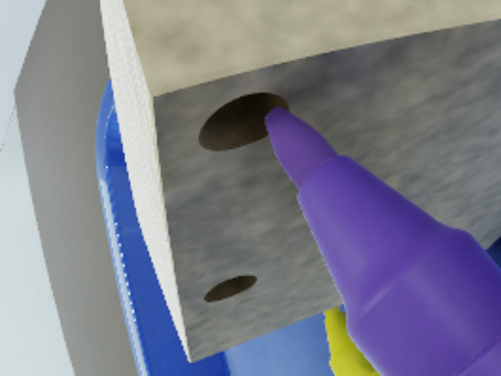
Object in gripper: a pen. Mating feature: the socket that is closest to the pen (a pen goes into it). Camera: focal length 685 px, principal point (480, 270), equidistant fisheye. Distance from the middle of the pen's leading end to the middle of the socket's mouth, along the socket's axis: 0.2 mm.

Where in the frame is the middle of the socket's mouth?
(244, 123)
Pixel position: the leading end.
(270, 110)
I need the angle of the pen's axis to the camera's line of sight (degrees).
63°
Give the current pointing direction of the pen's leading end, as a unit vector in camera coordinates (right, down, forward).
[-0.65, -0.76, 0.10]
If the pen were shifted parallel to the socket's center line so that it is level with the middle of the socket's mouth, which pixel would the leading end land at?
(269, 108)
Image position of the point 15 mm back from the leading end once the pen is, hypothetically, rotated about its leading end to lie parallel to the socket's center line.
(336, 261)
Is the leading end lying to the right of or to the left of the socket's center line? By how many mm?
Right, 2.5 mm
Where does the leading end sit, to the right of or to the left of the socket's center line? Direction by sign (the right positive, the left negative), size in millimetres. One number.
2.5
